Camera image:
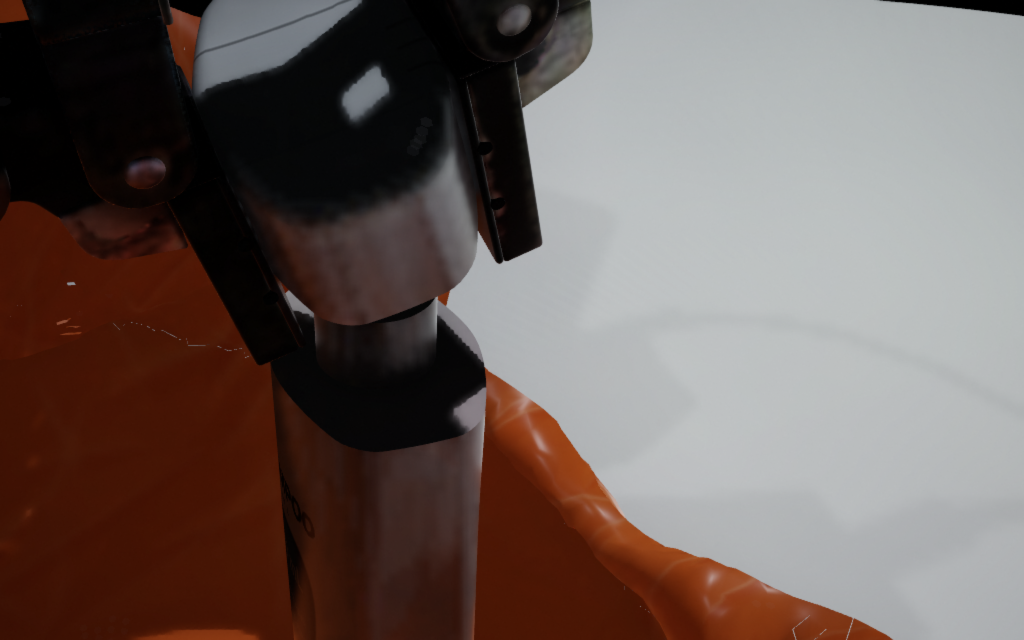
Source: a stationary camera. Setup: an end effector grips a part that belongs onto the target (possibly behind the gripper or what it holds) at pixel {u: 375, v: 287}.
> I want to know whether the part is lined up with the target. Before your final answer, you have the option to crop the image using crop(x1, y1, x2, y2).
crop(210, 0, 660, 450)
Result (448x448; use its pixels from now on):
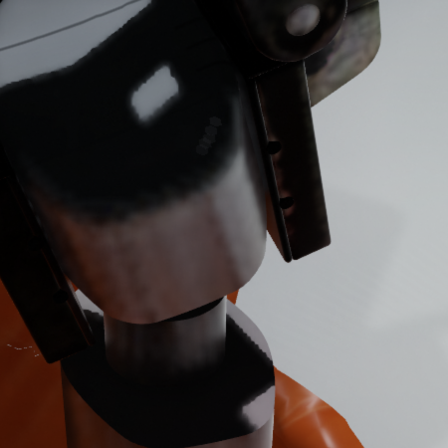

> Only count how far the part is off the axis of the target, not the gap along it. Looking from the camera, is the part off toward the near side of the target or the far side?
Near side

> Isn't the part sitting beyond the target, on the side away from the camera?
No

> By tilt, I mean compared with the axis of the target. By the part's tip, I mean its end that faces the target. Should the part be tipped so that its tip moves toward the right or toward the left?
Its tip should move toward the left.

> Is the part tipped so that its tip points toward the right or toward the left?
Its tip points toward the right.

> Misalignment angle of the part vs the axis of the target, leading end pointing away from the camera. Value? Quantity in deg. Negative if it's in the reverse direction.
+21

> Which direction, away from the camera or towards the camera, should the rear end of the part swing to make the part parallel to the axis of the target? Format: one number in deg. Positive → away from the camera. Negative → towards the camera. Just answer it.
+21
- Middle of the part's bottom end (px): (144,185)
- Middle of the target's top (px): (164,285)
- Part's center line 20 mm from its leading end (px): (106,78)
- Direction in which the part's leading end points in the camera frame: [0.12, 0.56, 0.82]
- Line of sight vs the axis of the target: 58°
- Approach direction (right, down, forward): [-0.06, 0.83, 0.55]
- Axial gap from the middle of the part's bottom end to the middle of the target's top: 18 mm
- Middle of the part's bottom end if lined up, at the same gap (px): (163,174)
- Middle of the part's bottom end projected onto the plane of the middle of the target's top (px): (146,297)
